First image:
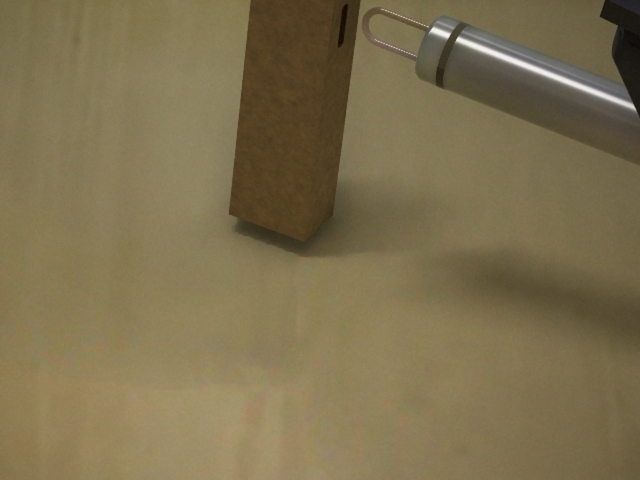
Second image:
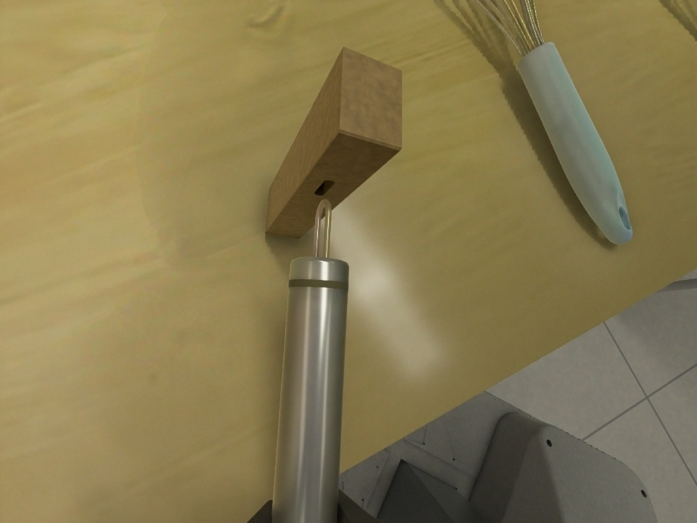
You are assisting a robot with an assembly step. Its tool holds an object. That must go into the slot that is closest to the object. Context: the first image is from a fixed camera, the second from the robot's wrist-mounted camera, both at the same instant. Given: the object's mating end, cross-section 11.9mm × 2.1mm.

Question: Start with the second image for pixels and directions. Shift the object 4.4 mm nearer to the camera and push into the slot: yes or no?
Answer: No. That move goes the wrong way. Tilt the object's back end 5 degrees nearer to the camera, pivoting on its leading end. Shift the object 4.4 mm further from the camera. Then guide it straight in.
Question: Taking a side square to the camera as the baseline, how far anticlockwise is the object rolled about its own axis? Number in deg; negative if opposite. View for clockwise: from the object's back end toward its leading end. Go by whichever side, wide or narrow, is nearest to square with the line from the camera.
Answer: -20
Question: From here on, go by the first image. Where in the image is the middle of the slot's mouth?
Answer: [342, 25]
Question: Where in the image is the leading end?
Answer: [362, 19]
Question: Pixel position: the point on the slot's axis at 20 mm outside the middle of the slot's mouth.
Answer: [406, 46]
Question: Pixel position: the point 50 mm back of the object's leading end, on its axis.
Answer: [525, 83]
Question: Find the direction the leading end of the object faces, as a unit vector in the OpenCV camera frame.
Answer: [-0.88, -0.37, 0.29]
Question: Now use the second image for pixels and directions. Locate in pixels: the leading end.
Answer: [324, 199]
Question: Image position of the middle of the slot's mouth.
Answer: [323, 188]
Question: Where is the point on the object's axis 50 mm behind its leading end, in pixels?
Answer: [314, 353]
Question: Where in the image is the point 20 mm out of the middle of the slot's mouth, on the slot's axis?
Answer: [320, 243]
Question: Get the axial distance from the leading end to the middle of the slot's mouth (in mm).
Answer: 6.2 mm
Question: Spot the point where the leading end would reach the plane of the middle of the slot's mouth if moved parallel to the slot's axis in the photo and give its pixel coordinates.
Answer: [325, 182]
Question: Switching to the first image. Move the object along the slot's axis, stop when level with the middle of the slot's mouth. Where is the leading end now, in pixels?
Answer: [342, 13]
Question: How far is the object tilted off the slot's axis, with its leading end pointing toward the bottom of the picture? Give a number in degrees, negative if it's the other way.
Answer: -3
